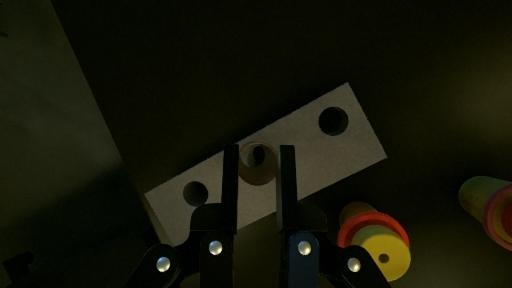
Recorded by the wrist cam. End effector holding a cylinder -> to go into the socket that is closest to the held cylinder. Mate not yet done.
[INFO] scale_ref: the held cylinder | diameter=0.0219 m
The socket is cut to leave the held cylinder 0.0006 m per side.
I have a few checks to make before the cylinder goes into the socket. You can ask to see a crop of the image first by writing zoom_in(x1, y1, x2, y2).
zoom_in(200, 110, 300, 210)
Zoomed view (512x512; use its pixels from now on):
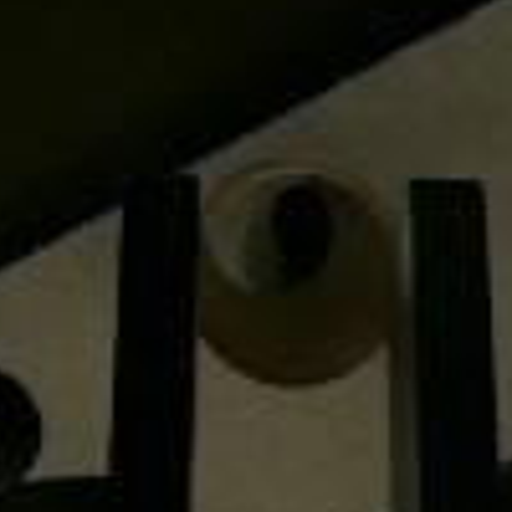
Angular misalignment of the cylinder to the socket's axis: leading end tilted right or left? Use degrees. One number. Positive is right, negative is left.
-10
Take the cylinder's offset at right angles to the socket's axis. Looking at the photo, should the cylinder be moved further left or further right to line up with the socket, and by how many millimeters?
Further right, 5.3 mm
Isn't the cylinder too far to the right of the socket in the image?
No
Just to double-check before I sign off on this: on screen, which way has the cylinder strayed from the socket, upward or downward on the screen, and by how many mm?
Upward, 5.5 mm
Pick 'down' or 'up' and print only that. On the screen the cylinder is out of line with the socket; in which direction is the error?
up
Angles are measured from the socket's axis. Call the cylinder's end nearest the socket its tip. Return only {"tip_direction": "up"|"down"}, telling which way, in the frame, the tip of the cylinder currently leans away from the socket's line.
{"tip_direction": "down"}
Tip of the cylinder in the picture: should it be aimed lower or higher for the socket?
higher
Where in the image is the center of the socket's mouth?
x=311, y=254
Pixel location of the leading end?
x=269, y=230
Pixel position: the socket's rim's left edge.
x=241, y=252
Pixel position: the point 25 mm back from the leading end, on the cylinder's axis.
x=275, y=239
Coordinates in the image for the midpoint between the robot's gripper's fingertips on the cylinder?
x=299, y=215
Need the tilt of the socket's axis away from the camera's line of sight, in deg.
13
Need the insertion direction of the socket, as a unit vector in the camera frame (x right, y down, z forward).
[0.14, -0.12, 0.98]
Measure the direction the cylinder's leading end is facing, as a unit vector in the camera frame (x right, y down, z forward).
[-0.04, -0.01, 1.00]
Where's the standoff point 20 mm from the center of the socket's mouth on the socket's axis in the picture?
x=295, y=277
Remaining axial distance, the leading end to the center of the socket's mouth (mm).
Can't tell exactly from nearly end-on: about 5 to 30 mm. A look from the side would help.
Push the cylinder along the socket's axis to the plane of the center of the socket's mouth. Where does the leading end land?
x=279, y=220
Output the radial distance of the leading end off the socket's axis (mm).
7.6
